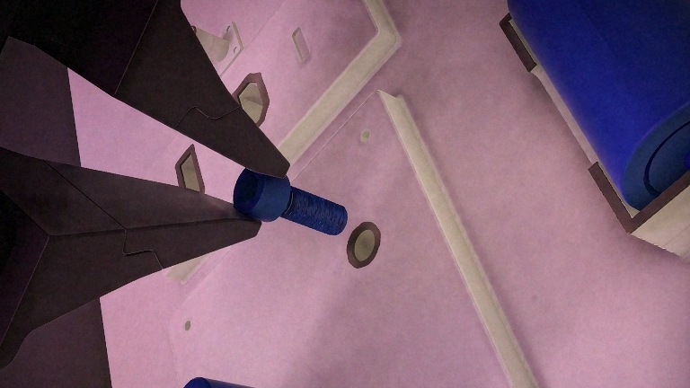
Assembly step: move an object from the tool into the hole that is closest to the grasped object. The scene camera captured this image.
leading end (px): x=336, y=220
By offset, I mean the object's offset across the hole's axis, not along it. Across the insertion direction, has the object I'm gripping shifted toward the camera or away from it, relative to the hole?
It has shifted toward the camera.
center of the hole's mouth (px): x=363, y=244
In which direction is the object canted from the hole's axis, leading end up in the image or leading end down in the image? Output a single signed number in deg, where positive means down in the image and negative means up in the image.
0
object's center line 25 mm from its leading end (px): x=259, y=193
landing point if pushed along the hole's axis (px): x=370, y=232
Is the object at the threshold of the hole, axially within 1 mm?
no
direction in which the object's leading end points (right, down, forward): [0.74, 0.28, 0.61]
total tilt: 0 degrees
